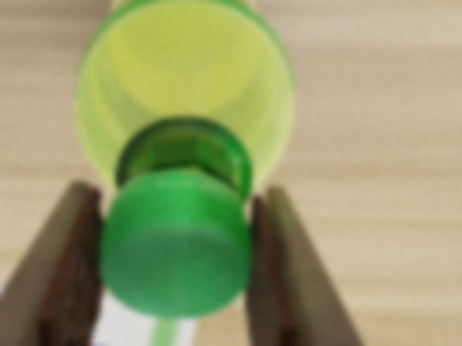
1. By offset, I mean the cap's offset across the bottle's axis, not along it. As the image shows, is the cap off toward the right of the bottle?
No
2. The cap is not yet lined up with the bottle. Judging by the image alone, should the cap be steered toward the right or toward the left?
Toward the right
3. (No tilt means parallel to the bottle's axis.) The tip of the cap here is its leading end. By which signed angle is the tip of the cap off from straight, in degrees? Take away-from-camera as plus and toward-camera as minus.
-13°
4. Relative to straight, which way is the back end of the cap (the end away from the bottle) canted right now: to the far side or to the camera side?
Far side
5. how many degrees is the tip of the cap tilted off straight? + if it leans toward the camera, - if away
+13°
